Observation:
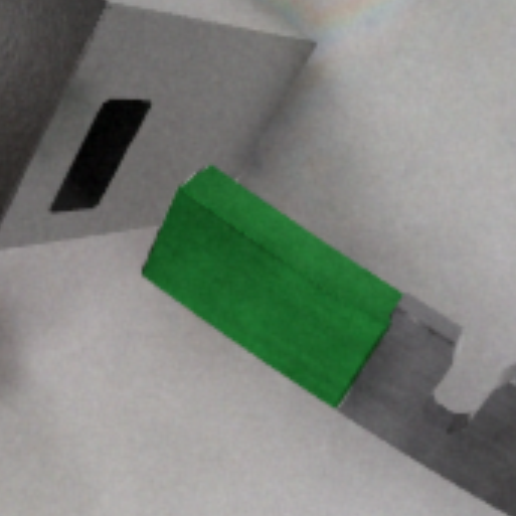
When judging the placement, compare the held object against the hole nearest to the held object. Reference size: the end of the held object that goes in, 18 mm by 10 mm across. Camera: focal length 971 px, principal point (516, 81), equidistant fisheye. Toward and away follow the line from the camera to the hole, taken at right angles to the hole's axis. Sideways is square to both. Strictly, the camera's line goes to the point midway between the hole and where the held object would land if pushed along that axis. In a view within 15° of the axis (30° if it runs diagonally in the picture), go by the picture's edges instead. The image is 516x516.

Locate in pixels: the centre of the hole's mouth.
(100, 156)

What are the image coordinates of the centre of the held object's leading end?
(173, 218)

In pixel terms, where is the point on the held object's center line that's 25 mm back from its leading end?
(314, 316)

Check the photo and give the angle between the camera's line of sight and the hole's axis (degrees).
61

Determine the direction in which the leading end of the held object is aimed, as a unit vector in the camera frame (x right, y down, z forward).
[-0.84, -0.54, 0.04]

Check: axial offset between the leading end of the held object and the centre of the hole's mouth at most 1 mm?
no

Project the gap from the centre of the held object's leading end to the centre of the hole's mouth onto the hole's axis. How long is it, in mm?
16 mm

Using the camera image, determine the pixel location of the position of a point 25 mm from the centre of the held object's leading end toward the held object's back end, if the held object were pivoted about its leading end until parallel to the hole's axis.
(302, 325)

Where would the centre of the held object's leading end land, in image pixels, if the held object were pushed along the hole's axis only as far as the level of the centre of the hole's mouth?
(100, 154)

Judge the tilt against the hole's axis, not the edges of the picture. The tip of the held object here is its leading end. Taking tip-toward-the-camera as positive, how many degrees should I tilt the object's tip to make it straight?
-9 degrees

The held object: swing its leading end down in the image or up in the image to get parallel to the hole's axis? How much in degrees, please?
5 degrees up

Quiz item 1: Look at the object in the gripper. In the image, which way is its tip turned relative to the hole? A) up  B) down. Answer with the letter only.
B

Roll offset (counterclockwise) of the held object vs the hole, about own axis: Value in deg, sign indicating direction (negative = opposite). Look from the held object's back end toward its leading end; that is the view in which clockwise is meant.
15
